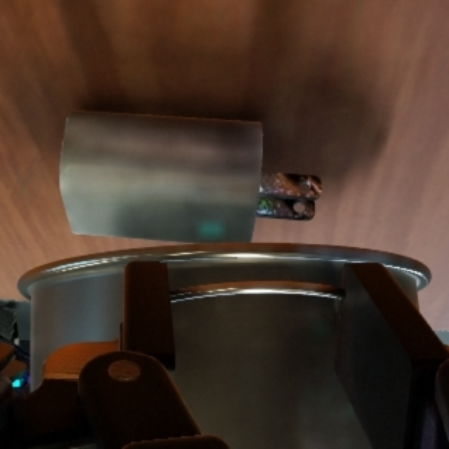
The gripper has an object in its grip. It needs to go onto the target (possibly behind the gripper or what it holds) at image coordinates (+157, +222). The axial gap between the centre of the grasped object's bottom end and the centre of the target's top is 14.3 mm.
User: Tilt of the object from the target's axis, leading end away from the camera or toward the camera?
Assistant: toward
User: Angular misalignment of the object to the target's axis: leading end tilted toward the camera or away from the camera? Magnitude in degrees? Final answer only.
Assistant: toward, 11°
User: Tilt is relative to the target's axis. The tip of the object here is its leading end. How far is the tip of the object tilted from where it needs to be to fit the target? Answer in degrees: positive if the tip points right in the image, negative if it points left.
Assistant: -7°
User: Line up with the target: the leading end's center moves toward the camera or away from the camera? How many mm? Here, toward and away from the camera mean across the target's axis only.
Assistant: away, 1.7 mm
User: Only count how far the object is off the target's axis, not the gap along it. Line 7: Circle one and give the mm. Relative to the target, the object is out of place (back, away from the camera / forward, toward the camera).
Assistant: Forward, toward the camera, 1.7 mm
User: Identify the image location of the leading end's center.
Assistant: (217, 280)
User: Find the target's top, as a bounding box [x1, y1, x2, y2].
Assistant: [56, 189, 259, 252]
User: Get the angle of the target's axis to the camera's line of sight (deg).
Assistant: 67°
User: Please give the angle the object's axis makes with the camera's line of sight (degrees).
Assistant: 81°
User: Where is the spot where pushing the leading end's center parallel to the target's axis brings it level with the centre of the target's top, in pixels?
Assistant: (221, 225)
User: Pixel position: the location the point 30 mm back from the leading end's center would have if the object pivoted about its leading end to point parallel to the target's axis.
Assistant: (209, 405)
